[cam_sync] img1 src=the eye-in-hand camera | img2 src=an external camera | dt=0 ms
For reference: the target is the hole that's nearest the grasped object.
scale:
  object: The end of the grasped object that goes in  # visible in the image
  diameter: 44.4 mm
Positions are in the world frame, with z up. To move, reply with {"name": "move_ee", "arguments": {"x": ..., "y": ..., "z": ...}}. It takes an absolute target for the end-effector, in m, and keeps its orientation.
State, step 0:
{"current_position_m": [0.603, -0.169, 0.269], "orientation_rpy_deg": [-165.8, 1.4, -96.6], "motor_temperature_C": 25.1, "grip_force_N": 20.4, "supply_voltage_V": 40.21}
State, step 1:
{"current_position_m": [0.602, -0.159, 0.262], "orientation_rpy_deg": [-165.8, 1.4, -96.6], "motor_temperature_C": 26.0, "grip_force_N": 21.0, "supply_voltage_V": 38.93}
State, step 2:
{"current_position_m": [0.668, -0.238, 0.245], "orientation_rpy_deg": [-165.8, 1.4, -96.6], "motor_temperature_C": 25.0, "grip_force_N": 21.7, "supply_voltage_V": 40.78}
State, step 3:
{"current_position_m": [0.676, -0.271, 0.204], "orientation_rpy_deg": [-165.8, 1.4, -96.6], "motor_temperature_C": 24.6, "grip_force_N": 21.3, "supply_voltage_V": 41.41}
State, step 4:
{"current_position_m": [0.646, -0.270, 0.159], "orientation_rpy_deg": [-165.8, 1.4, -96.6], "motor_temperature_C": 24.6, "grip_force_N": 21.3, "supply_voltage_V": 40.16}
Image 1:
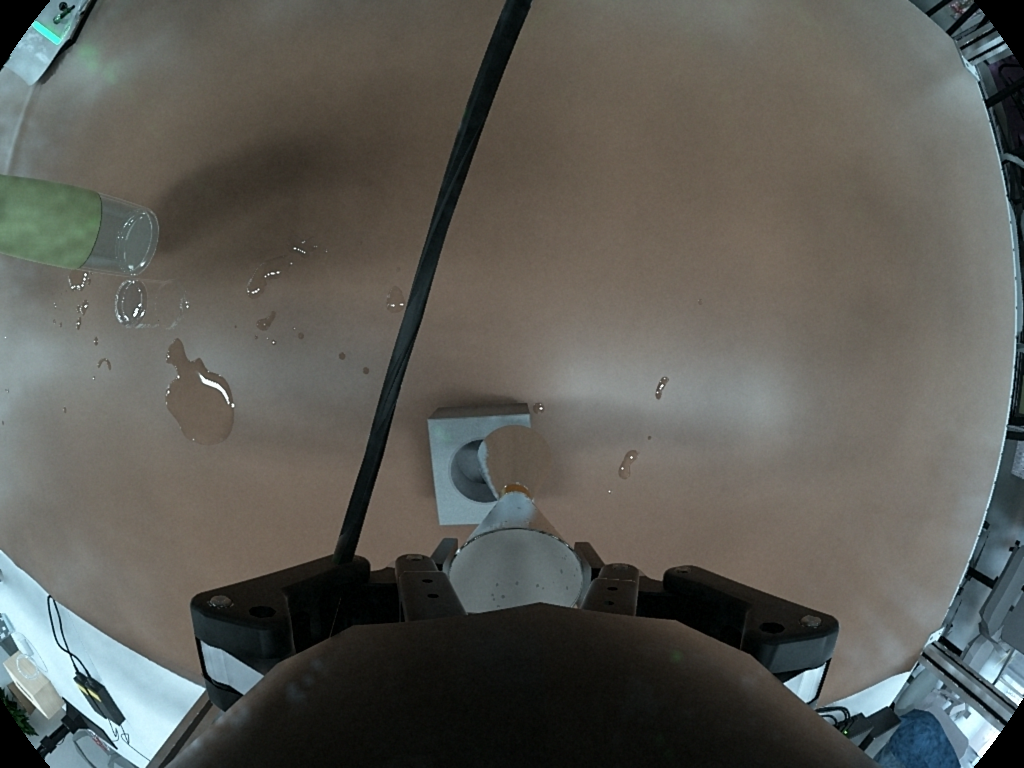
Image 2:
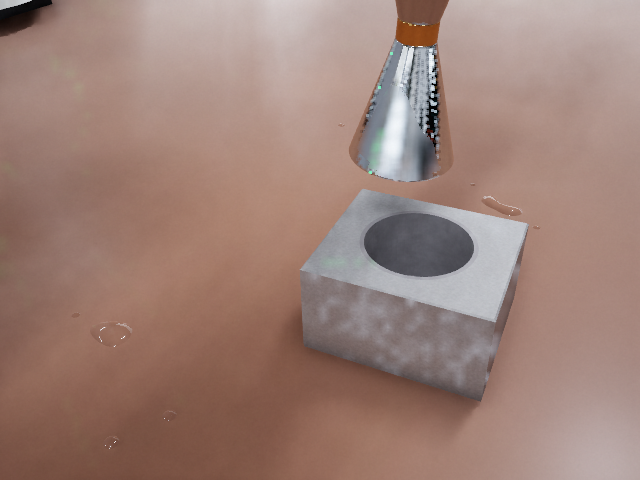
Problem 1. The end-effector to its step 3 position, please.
{"name": "move_ee", "arguments": {"x": 0.676, "y": -0.271, "z": 0.204}}
